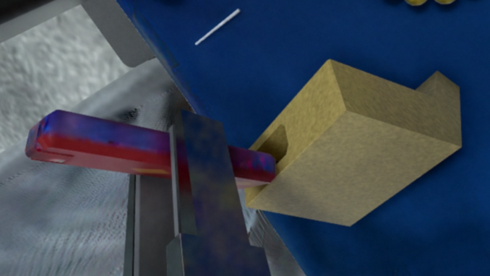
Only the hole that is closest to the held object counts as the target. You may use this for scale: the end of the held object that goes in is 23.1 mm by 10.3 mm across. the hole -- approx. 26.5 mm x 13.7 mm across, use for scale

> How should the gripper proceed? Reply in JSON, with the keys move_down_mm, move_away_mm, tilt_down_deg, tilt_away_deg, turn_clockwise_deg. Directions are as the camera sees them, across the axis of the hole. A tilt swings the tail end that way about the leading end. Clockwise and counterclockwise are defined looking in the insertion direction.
{"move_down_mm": -7.4, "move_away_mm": -0.1, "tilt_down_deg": -2, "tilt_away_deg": 11, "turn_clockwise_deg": -20}
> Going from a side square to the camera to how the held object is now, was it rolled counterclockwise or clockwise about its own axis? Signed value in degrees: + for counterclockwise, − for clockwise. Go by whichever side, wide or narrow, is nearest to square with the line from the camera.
14
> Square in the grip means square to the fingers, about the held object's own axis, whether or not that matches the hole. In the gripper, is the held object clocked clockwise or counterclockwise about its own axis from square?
clockwise
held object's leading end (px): (258, 173)
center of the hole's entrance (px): (268, 154)
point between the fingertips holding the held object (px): (174, 151)
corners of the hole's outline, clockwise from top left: (283, 120), (289, 150), (253, 187), (249, 157)
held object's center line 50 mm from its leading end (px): (136, 151)
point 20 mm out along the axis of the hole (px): (221, 143)
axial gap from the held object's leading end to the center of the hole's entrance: 0.0023 m
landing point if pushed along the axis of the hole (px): (263, 174)
